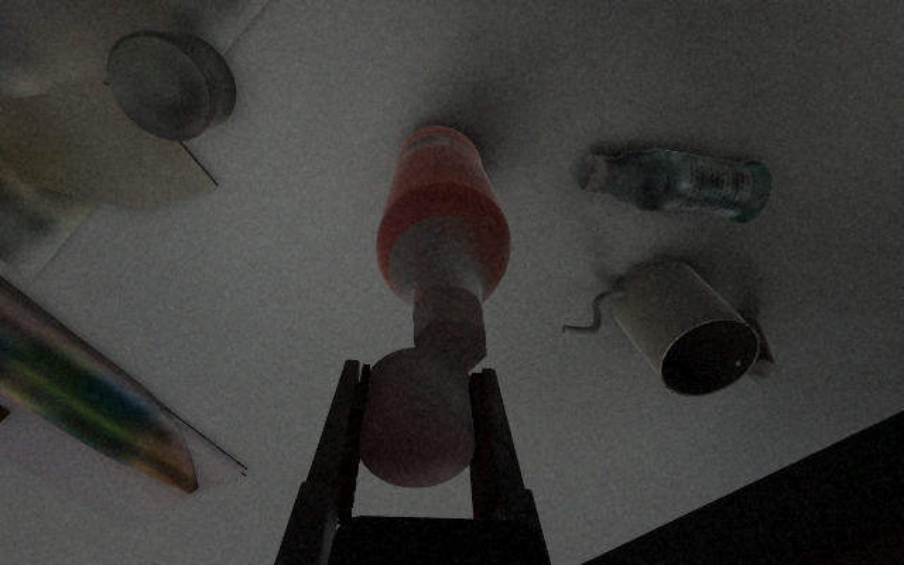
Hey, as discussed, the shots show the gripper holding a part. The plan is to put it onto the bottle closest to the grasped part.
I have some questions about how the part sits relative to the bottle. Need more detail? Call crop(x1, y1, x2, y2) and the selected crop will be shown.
crop(290, 270, 550, 530)
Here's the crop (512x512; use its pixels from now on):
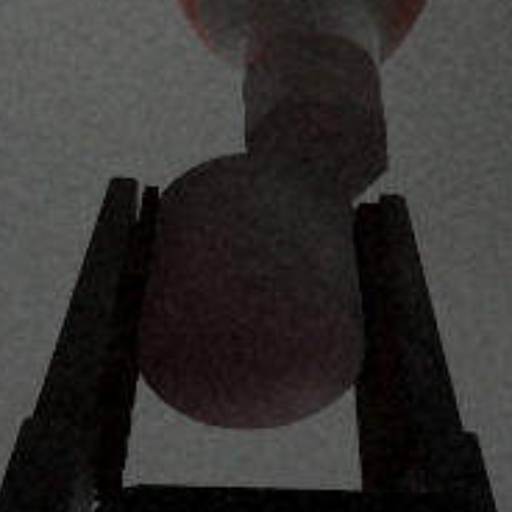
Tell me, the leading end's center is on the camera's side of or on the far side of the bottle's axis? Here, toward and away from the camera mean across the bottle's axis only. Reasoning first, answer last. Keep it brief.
Leading end at (254, 236), bottle at (317, 152)
Gap along the axis ≈ 13.7 mm
Pushed straight on, it lands at (255, 178)
Its miss has a component of 23.4 px away from the camera
Scale that way ≈ 4.86 px/mm
Offset = 23.4 / 4.86 = 4.8 mm
Answer: Far side
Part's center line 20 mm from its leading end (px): (251, 344)
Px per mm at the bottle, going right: 6.2
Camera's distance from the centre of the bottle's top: 14.1 cm
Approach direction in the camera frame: [-0.05, -0.49, 0.87]
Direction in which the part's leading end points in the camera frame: [-0.05, -0.48, 0.87]
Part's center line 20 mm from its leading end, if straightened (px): (252, 344)
